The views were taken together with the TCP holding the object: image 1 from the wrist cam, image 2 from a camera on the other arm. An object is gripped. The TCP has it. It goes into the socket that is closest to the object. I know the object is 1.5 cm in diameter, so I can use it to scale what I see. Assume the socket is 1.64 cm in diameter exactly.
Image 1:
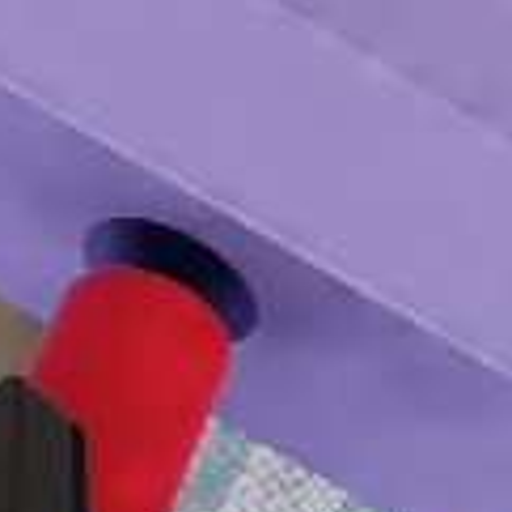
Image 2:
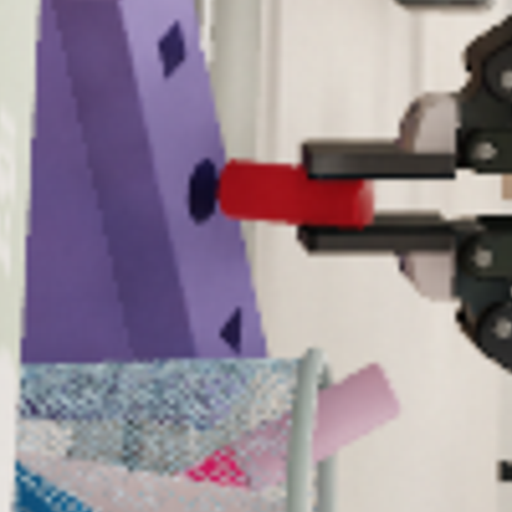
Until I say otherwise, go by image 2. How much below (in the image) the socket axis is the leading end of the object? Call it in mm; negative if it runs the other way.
-1.5
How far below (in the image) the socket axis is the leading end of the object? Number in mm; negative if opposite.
-1.5
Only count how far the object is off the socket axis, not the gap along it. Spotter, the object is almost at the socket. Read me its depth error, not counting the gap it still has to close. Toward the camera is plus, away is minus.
-1.9 mm
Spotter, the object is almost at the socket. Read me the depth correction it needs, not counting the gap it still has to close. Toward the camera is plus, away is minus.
+1.9 mm
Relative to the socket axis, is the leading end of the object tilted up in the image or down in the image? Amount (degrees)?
2° down
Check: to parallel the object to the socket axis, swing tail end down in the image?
yes
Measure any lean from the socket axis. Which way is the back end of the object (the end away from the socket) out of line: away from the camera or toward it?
Away from the camera
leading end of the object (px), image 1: (149, 322)
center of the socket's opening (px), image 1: (169, 283)
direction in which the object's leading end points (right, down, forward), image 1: [0.32, -0.78, 0.53]
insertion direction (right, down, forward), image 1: [0.41, -0.80, 0.44]
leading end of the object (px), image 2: (226, 188)
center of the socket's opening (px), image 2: (203, 191)
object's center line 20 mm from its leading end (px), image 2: (297, 194)
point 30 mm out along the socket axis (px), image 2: (303, 204)
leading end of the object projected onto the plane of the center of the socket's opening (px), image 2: (207, 185)
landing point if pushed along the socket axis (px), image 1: (176, 270)
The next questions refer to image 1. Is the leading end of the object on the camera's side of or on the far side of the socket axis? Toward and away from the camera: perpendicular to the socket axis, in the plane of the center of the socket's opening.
camera's side
